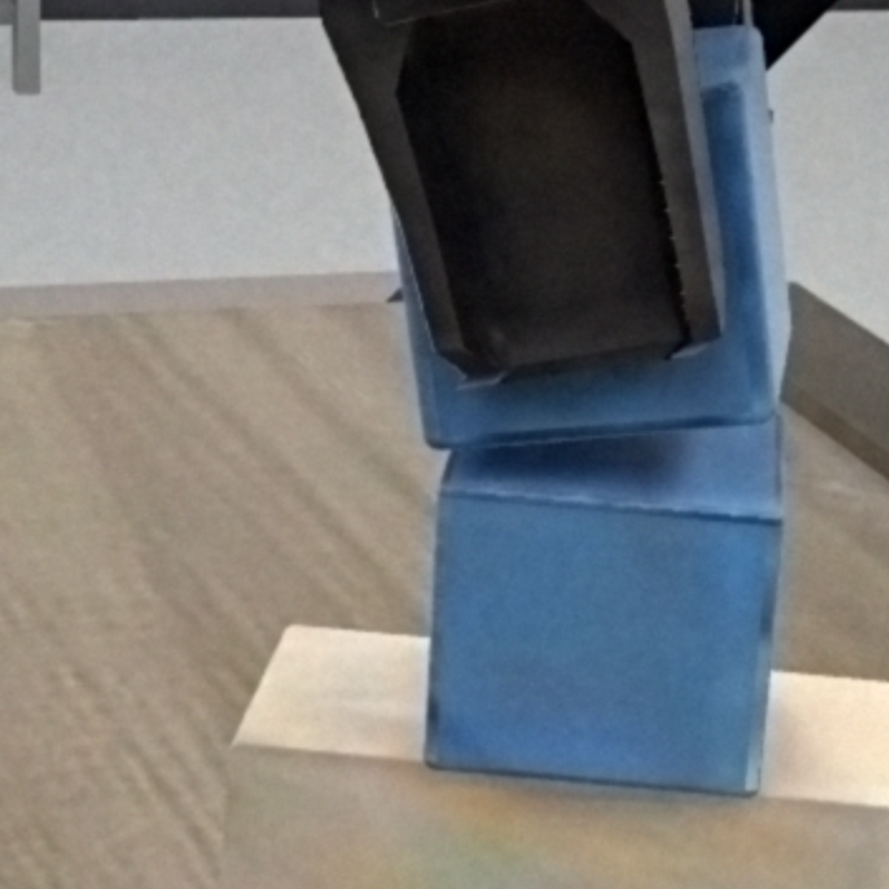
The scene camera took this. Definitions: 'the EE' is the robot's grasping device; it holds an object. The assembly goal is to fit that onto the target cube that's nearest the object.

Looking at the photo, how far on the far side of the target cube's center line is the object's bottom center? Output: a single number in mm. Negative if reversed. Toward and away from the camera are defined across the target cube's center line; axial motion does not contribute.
1
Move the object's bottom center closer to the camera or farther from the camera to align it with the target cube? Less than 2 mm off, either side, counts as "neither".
neither
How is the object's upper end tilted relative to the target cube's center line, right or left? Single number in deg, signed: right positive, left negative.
-11
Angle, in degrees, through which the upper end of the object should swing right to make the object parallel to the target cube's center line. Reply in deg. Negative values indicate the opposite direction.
11
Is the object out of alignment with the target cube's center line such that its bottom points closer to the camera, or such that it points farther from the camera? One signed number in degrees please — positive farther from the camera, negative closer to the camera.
-1
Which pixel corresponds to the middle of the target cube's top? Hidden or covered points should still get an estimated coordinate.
(619, 446)
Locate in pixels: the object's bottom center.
(614, 392)
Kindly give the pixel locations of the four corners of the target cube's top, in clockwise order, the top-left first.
(469, 383), (790, 410), (785, 516), (432, 486)
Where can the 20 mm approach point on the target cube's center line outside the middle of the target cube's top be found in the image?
(635, 228)
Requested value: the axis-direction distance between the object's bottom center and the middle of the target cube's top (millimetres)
5 mm
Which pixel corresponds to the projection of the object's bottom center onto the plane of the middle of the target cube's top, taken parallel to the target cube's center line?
(610, 444)
